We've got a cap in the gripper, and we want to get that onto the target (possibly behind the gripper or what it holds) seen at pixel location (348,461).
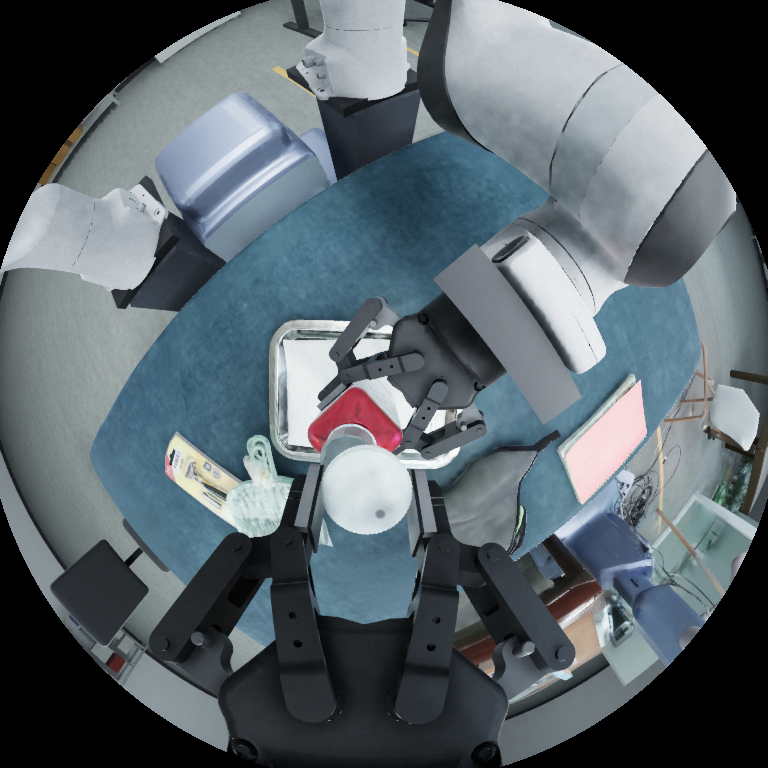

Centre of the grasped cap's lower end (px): [366, 485]
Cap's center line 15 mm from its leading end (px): [366, 491]
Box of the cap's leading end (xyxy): [325, 444, 408, 523]
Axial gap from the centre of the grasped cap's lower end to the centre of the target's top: 32.4 mm
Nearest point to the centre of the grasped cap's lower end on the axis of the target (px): [341, 487]
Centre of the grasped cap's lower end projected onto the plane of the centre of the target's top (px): [368, 458]
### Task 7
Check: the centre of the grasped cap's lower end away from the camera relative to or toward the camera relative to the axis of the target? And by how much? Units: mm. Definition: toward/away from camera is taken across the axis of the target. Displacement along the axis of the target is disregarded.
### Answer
Toward, 3.8 mm
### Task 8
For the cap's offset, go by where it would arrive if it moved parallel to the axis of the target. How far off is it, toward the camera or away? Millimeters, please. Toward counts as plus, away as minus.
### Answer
+3.8 mm
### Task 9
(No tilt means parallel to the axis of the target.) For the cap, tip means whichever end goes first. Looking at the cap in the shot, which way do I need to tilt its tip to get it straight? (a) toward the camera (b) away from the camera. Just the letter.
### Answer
a
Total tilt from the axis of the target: 19 degrees
